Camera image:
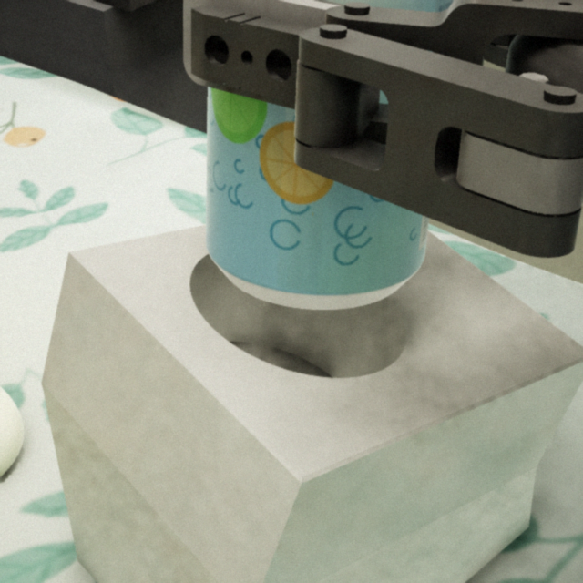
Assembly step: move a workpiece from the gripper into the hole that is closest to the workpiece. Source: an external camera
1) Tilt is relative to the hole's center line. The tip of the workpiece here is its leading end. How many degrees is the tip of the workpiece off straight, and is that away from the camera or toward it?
3°, toward the camera

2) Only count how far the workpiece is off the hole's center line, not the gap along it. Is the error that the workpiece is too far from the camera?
Yes

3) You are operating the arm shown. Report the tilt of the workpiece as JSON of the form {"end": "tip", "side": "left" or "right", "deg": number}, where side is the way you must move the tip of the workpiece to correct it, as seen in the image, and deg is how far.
{"end": "tip", "side": "left", "deg": 14}

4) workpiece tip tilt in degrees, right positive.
14
